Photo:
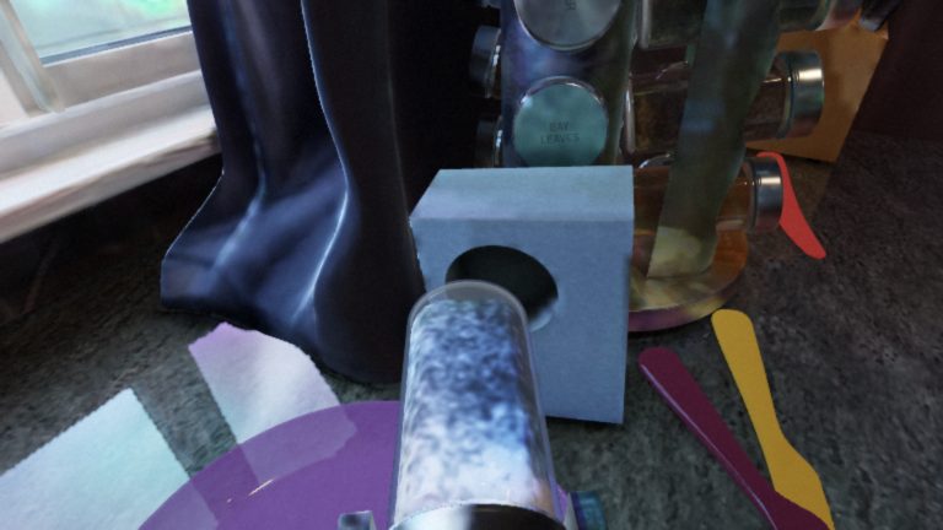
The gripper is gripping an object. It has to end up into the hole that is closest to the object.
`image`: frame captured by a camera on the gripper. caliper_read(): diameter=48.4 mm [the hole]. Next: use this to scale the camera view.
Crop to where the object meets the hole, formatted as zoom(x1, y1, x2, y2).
zoom(180, 50, 660, 530)
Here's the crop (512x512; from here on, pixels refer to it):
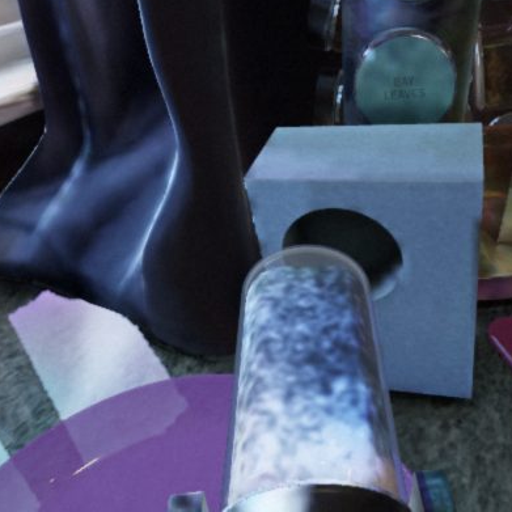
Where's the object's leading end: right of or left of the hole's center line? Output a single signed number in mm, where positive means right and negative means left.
-8.6
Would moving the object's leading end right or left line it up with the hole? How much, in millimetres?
Right, 8.6 mm
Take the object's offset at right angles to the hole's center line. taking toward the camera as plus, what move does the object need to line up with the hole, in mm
-9.8 mm
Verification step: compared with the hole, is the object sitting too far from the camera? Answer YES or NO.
NO
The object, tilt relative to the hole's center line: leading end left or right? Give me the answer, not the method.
Left
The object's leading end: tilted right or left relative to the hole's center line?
Left
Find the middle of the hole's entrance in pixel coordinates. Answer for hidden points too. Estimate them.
[341, 259]
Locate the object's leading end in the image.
[306, 289]
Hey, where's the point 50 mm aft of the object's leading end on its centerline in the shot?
[311, 420]
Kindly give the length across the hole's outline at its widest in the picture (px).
123 px
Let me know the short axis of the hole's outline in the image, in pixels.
93 px
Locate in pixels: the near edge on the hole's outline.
[357, 212]
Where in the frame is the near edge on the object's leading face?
[319, 242]
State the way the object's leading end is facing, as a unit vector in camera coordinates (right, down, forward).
[-0.03, -0.60, 0.80]
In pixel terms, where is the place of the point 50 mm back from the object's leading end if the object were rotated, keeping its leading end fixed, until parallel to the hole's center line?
[261, 415]
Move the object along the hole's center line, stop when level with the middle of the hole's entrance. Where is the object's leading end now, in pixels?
[326, 234]
